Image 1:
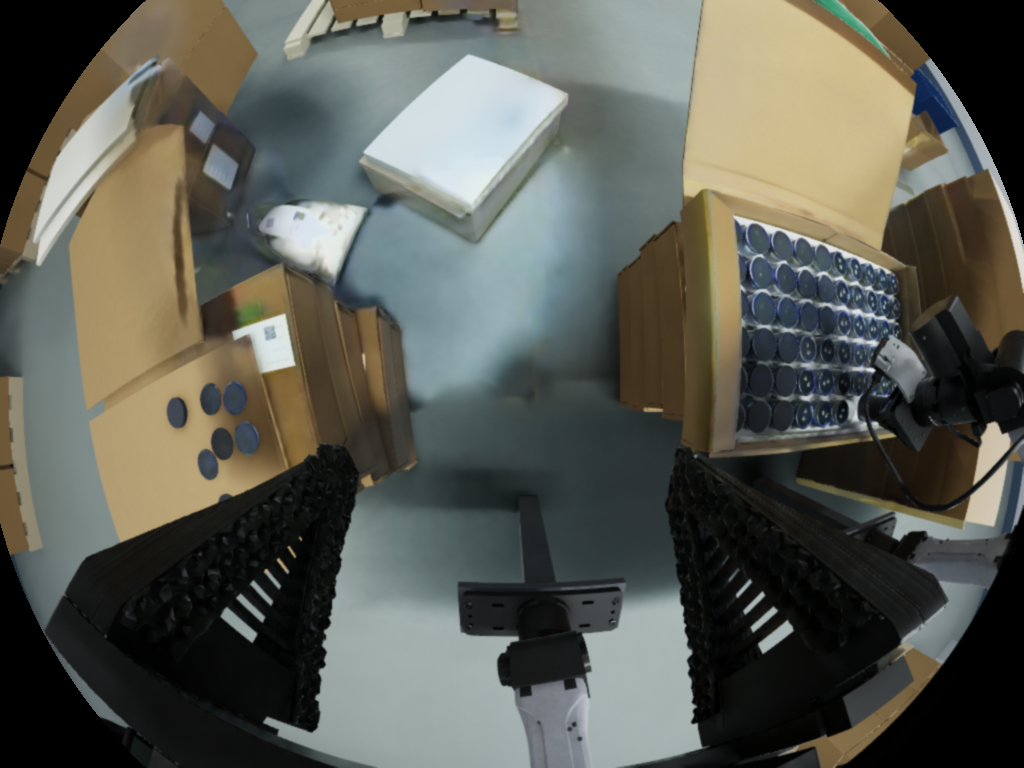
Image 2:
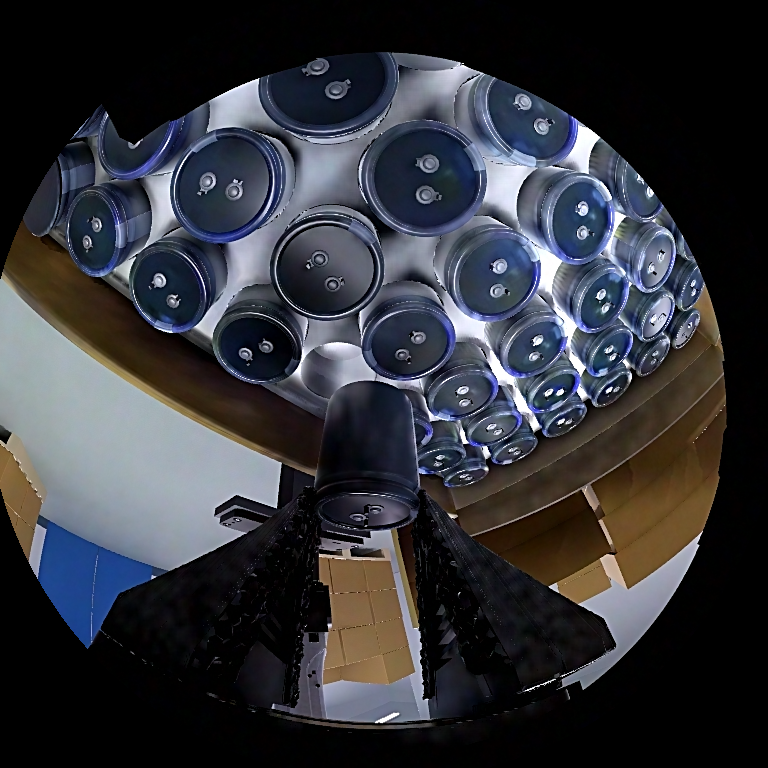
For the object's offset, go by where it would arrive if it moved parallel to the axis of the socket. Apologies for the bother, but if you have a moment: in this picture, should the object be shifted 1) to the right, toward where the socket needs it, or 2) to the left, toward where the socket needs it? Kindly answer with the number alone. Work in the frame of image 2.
2
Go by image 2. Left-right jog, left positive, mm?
14.7 mm
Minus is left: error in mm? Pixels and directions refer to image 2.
14.7 mm
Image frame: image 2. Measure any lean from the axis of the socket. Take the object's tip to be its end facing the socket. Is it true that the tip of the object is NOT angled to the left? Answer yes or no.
yes
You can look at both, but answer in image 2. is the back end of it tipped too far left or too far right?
left
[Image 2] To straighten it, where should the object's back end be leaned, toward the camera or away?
It should be leaned away from the camera.
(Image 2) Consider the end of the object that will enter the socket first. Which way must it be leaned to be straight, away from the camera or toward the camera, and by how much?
Toward the camera, 3.2°
